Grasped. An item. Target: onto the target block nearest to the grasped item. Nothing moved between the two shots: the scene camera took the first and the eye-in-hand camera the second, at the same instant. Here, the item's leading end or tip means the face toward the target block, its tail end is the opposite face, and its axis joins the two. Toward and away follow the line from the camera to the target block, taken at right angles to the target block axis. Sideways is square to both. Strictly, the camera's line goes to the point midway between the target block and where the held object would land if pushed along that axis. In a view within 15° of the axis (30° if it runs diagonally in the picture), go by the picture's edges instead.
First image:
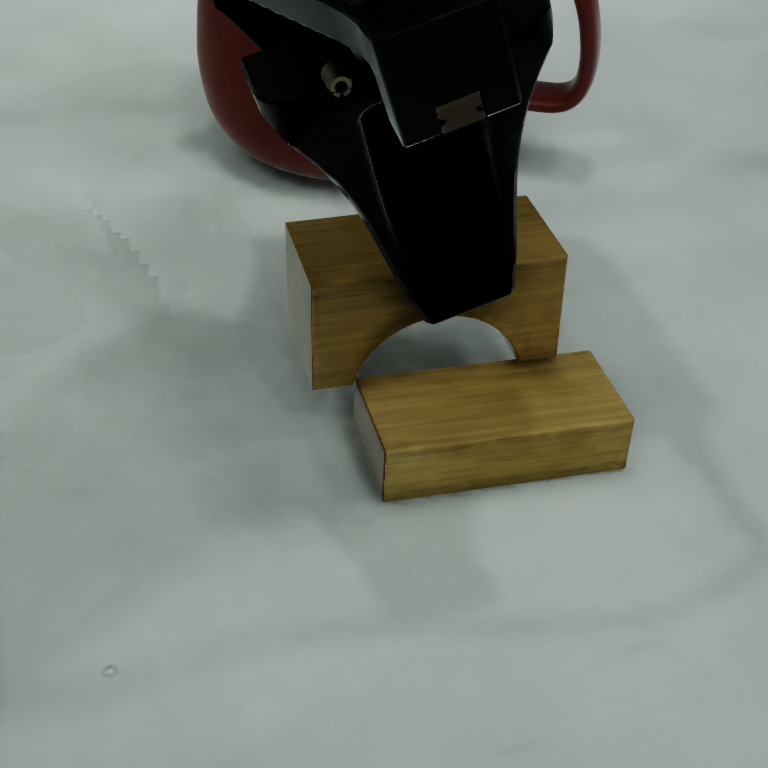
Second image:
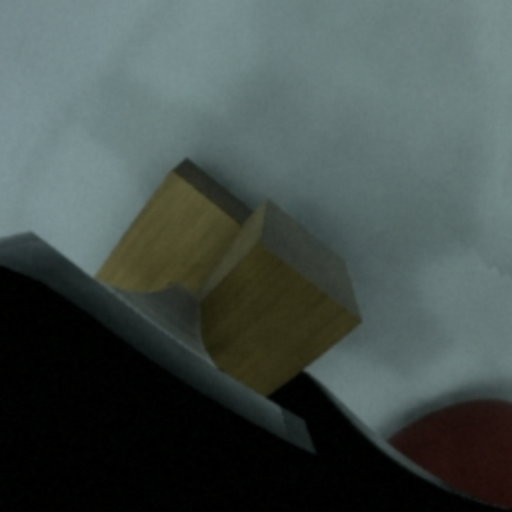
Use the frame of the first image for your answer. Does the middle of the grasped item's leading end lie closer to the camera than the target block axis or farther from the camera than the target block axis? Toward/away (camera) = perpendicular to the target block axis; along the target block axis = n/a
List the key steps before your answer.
The first image: leading end at [420, 339], target block at [493, 397]
The second image: leading end at [240, 300], target block at [155, 270]
Let g be the gap along the axis, d the offset away from the first image's camera, and s the offset to the right in the first image
s ≈ -18.1 mm
In the first image it looks 11.8 mm out along the axis: 0.8 g + 0.6 d + 0.02 s = 11.8
In the second image it looks 25.0 mm across the axis (right is positive): 0.91 d - 0.42 s = 25.0
Solving: g = 0.9 mm, d = 19.1 mm
So: Farther
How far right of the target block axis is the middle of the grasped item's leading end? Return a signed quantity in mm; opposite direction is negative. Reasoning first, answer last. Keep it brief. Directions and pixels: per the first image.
Leading end at [420, 339], target block at [493, 397]
Gap along the axis ≈ 0.9 mm
Pushed straight on, it lands at [420, 342]
Its miss has a component of 78.4 px left
Scale that way ≈ 4.33 px/mm
Offset = 78.4 / 4.33 = 18.1 mm
So: -18.1
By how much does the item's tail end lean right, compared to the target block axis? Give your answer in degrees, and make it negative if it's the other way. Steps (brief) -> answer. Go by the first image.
Leading end at [420, 339]
10 mm back along its center line: [421, 303]
If it were straight, that would be at [422, 303]
The difference has a component of 1.0 px left
At about 4.3 px/mm, that's 1.0 / 4.3 = 0.2 mm
Its tail end leans asin(0.2 / 10) = 1° that way, so its leading end points right
So: -1
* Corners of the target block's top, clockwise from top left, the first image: [353, 376], [591, 347], [637, 419], [384, 453]
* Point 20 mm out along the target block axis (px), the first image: [502, 324]
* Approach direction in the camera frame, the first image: [-0.04, 0.80, 0.60]
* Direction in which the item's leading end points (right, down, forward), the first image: [-0.02, 0.80, 0.60]
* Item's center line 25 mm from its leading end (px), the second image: [227, 356]
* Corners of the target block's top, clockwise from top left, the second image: [171, 167], [254, 234], [145, 347], [79, 296]
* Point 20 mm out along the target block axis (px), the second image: [129, 308]
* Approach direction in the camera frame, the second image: [0.12, -0.29, 0.95]
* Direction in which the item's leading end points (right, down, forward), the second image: [0.10, -0.27, 0.96]
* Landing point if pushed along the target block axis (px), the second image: [240, 298]
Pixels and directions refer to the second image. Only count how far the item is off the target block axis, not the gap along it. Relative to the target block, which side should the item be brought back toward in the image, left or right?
Left
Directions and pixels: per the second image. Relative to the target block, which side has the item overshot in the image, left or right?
Right
